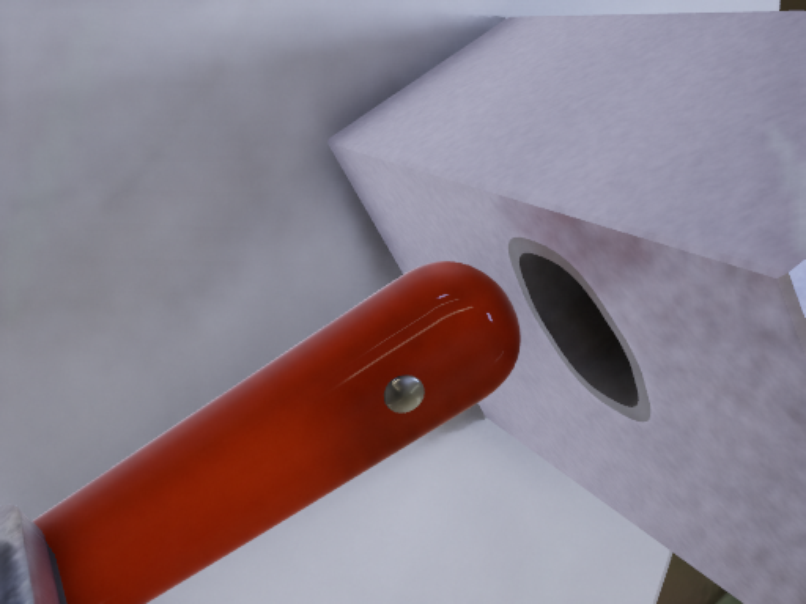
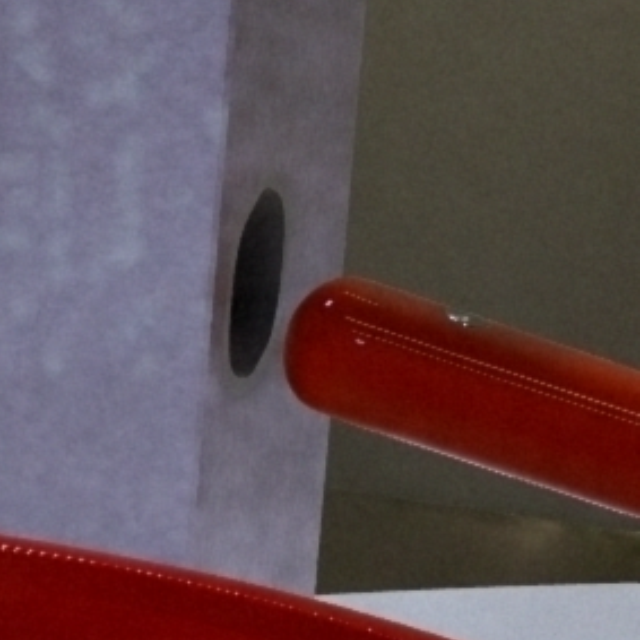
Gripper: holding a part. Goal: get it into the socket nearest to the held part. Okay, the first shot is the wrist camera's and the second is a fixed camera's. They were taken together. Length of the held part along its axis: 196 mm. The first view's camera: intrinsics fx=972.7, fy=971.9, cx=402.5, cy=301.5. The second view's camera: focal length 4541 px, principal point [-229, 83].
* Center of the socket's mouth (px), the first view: [577, 330]
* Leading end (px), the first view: [507, 296]
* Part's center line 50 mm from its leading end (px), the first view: [156, 516]
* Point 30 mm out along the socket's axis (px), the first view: [386, 479]
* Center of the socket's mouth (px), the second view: [257, 283]
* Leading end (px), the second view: [288, 326]
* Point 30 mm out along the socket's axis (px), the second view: [551, 322]
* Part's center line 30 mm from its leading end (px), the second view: [578, 426]
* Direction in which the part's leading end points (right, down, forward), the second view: [-0.92, -0.31, 0.25]
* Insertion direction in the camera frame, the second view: [-0.94, -0.11, 0.31]
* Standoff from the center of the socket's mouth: 5 mm
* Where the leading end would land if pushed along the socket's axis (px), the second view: [236, 319]
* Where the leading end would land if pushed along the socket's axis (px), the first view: [541, 271]

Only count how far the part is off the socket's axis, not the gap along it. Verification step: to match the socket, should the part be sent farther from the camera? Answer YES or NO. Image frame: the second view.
YES

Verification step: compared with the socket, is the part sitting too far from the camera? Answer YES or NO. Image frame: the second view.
NO

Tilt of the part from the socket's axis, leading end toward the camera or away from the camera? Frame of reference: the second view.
Toward

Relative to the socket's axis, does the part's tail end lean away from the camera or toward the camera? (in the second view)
Away

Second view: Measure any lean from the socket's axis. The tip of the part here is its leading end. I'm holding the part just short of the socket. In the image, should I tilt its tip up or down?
Down

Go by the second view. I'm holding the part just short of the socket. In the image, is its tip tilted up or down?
Up

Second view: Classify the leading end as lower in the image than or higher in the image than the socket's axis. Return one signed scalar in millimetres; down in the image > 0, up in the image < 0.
4
